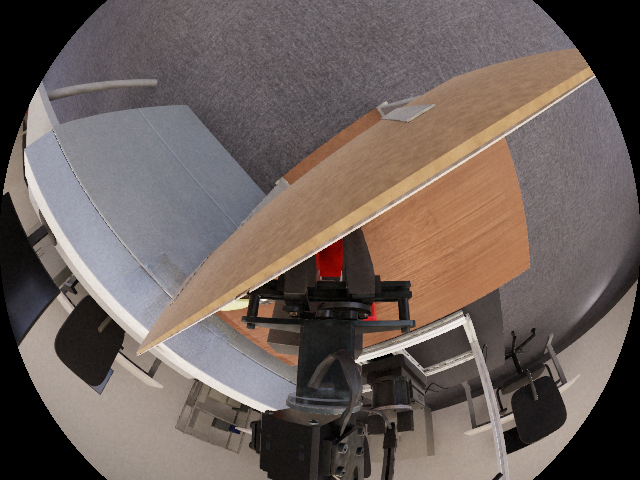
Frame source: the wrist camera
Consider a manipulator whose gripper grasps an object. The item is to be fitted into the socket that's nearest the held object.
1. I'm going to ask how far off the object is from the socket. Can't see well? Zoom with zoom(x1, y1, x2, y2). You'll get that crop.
zoom(280, 200, 380, 300)
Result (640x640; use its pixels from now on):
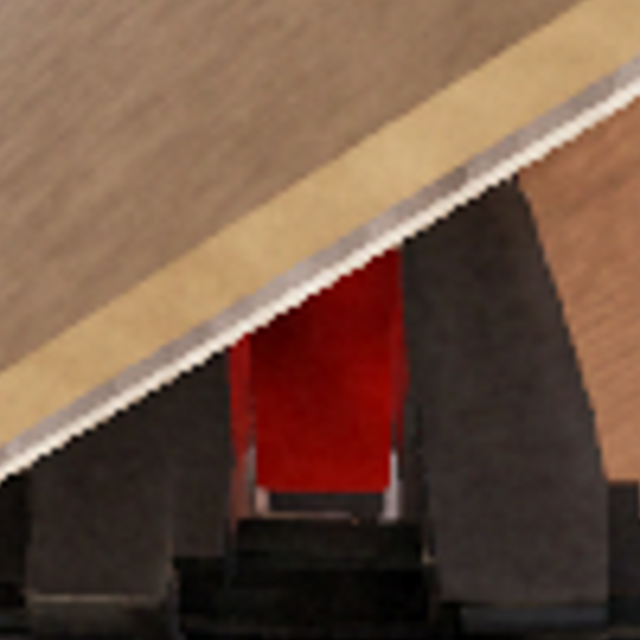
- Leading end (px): (323, 466)
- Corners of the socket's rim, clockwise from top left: (261, 452), (389, 459), (386, 517), (254, 510)
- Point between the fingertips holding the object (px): (321, 205)
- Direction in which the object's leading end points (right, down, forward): [0.05, 0.70, 0.71]
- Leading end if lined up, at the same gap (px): (322, 438)
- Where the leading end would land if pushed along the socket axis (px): (323, 511)
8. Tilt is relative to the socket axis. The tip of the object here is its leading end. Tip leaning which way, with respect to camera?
Toward the camera.
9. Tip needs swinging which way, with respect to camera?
Away from the camera.
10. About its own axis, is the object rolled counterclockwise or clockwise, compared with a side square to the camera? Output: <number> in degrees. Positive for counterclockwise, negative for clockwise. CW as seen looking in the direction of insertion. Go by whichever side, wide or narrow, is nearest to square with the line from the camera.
-2
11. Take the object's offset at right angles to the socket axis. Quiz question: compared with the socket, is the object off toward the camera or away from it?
Toward it
